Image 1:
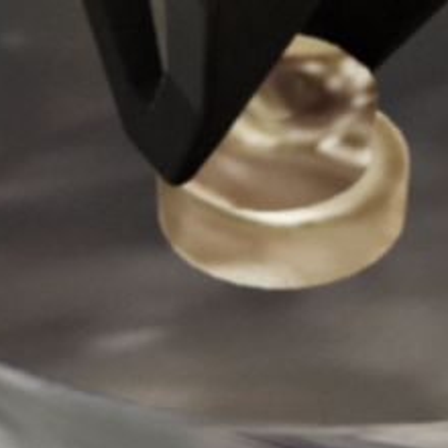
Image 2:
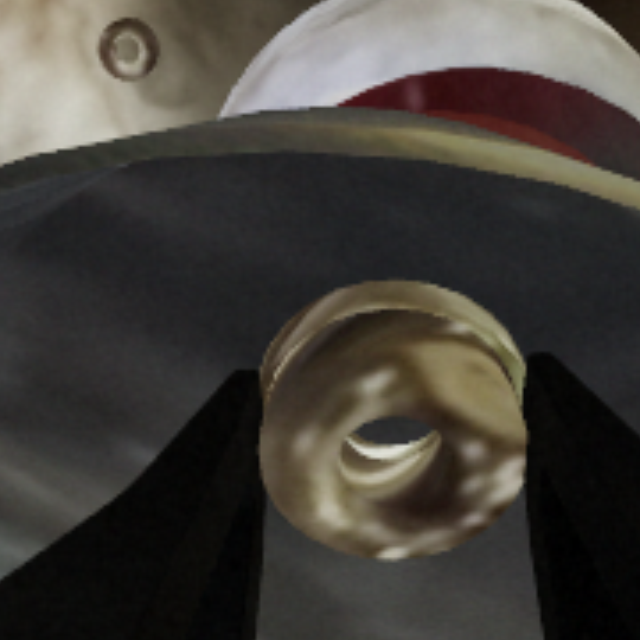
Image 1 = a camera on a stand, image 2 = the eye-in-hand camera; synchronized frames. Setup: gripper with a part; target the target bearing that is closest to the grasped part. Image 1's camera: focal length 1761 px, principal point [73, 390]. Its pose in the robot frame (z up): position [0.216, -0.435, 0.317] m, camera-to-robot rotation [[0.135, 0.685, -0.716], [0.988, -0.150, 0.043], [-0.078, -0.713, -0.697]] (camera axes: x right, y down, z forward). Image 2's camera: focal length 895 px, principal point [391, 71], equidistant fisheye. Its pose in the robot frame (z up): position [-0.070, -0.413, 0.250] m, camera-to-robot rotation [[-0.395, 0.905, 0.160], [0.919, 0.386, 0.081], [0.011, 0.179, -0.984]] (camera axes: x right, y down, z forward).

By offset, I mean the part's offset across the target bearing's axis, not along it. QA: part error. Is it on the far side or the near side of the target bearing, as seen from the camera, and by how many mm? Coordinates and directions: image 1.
Far side, 2.9 mm

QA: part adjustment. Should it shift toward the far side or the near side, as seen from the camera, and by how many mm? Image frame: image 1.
Near side, 2.9 mm

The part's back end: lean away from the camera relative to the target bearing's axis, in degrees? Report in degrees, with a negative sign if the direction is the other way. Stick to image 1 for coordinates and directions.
-0.4
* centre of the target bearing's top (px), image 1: [281, 158]
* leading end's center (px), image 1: [266, 145]
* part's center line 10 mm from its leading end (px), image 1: [267, 93]
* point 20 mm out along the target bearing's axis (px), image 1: [282, 51]
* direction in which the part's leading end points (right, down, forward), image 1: [0.06, 0.71, 0.70]
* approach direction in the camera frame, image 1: [0.08, 0.71, 0.70]
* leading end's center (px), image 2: [392, 419]
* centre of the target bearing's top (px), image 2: [393, 439]
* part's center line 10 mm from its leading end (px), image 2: [393, 462]
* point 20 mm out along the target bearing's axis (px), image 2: [396, 530]
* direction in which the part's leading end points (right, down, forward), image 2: [-0.02, -0.19, 0.98]
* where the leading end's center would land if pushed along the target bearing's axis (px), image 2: [392, 417]
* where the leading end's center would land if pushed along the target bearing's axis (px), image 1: [266, 147]

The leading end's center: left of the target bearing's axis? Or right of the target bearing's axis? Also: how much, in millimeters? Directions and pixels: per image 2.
left, 0.1 mm
